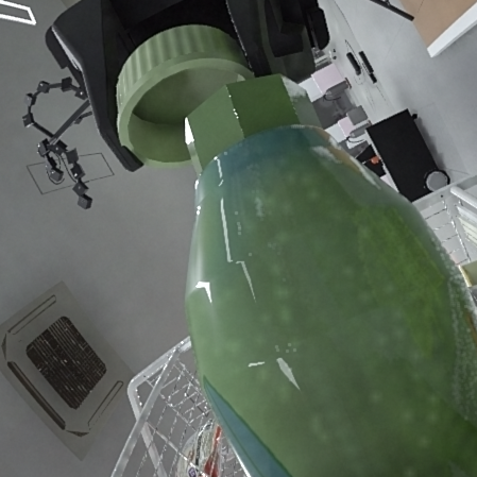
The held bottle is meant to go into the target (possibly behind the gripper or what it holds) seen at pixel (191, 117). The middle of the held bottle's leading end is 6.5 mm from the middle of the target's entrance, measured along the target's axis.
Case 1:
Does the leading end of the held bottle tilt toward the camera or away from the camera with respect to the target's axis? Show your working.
If it were straight, the held bottle would be seen about 47° from end-on
It's seen about 59° from end-on
Its tail end leans 59 - 47 = 12° away from the camera, so its leading end points toward the camera
Answer: toward

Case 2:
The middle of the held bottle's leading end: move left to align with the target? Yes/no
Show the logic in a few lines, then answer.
Leading end at (244, 115), target at (191, 117)
Gap along the axis ≈ 6.5 mm
Pushed straight in, it lands at (236, 96)
Its miss has a component of 50.0 px right
Scale that way ≈ 4.72 px/mm
Offset = 50.0 / 4.72 = 10.6 mm
Answer: yes
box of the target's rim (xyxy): [128, 65, 253, 162]
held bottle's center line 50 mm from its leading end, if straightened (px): (340, 329)
